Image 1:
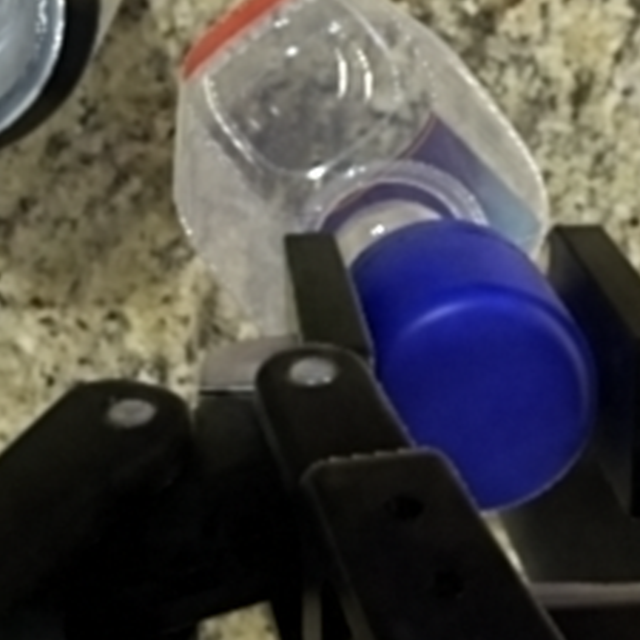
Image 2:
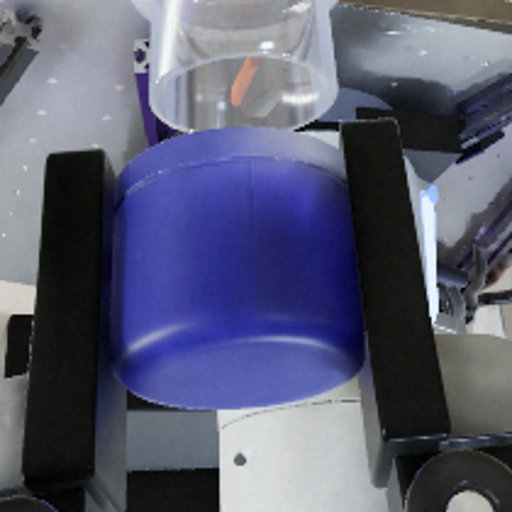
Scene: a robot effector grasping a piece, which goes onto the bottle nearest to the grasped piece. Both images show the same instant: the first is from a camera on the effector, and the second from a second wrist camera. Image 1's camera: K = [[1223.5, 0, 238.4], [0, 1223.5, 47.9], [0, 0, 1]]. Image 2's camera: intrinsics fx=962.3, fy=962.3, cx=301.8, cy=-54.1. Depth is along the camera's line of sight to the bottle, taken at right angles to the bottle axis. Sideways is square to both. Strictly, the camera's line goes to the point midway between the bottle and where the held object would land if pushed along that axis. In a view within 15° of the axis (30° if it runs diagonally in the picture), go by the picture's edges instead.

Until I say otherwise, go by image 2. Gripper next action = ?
Swing the piece's rear end 4° away from the viewer, pivoting on its leading end. Shift the piece 1.5 mm to the right and 1.4 mm toward the viewer. Then push it straight on.
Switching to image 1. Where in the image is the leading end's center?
(438, 323)
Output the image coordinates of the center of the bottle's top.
(411, 302)
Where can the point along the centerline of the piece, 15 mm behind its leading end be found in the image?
(463, 376)
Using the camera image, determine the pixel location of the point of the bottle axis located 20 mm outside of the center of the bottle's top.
(439, 357)
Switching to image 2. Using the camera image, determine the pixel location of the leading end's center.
(237, 186)
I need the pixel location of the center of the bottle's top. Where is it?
(244, 97)
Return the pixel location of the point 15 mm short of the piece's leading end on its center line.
(241, 303)
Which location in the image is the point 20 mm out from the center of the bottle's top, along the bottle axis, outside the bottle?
(252, 244)
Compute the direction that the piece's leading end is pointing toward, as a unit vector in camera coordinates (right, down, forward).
[-0.07, -0.76, 0.65]
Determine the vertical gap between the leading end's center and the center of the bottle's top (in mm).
11.8
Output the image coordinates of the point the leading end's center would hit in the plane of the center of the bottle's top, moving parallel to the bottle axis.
(233, 103)
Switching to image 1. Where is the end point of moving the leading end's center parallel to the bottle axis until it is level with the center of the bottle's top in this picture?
(422, 292)
